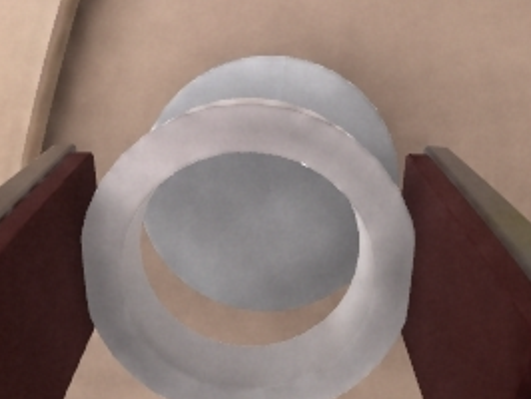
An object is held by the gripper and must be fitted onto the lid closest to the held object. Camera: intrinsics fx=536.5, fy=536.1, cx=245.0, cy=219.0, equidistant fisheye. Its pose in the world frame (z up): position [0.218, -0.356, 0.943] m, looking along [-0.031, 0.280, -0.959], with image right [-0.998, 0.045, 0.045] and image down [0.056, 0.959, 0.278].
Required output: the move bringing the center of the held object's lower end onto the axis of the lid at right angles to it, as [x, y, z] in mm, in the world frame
[-5.2, -4.3, 0.0]
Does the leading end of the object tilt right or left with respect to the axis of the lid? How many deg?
Right, 4.3°
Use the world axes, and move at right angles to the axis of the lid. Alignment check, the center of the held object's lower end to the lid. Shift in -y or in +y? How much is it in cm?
-y, 0.43 cm
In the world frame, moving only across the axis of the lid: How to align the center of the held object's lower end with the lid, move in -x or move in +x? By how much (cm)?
-x, 0.52 cm
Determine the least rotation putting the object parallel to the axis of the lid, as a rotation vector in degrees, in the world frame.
[0, -4, 0]
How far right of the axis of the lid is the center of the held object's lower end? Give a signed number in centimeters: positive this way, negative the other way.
-0.60
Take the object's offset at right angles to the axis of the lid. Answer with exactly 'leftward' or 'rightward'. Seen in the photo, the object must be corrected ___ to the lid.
rightward
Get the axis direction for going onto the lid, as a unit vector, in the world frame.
[0.00, 0.00, -1.00]
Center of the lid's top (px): x=272, y=192
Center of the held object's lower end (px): x=249, y=248
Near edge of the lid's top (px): x=236, y=59
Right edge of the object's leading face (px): x=394, y=212
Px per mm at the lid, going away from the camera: 5.4
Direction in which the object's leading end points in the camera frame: [0.03, -0.28, 0.96]
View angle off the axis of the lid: 14.3°
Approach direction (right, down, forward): [-0.05, -0.28, 0.96]
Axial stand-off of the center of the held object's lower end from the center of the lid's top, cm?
Unclear when looking along the axis: probably 1.10 to 2.20 cm. A side view would settle it.
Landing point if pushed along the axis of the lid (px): x=244, y=216
